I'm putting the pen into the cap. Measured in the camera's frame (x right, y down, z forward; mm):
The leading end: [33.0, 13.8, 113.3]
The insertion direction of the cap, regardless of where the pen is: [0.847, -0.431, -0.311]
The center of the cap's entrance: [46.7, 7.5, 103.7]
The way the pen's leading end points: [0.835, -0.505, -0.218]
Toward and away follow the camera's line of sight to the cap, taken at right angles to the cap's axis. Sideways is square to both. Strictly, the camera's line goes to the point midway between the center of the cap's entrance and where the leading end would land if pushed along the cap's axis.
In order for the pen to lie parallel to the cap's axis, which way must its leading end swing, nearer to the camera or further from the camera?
nearer
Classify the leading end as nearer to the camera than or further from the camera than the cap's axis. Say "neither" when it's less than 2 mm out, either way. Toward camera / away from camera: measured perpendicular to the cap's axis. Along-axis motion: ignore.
further
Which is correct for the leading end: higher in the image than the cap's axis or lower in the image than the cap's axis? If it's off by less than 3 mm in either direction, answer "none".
none
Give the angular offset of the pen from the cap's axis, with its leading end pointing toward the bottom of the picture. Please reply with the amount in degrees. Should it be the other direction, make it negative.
-5
